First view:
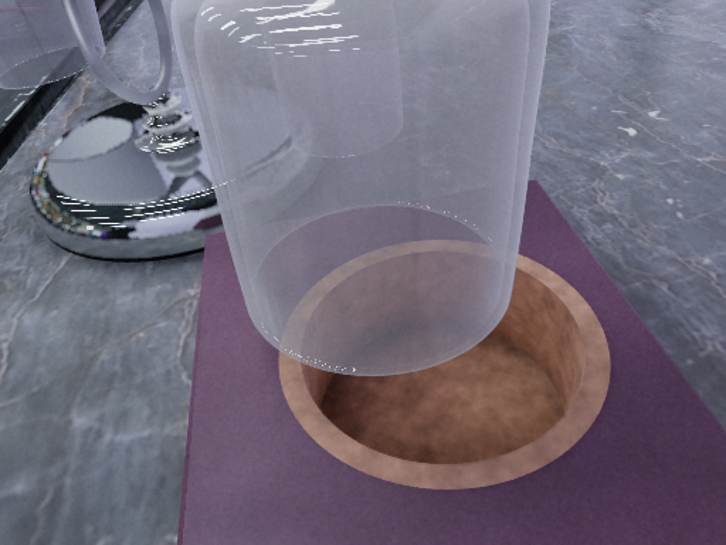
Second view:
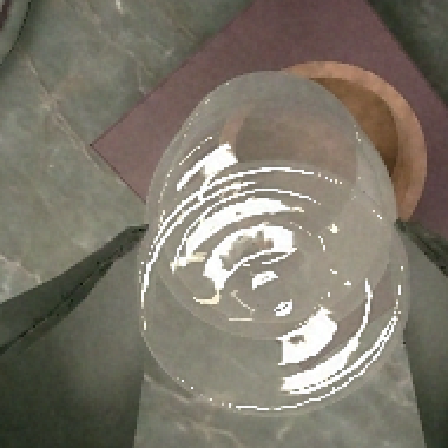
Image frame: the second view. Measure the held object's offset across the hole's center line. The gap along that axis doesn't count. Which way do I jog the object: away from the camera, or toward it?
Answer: away

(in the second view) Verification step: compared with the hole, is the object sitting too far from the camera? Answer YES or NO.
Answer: NO

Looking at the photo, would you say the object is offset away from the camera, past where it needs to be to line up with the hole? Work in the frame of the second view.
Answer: No

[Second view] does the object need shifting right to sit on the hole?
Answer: yes

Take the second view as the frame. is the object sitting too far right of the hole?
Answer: no

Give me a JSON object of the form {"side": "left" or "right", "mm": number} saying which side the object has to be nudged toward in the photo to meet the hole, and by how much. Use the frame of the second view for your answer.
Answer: {"side": "right", "mm": 18.6}
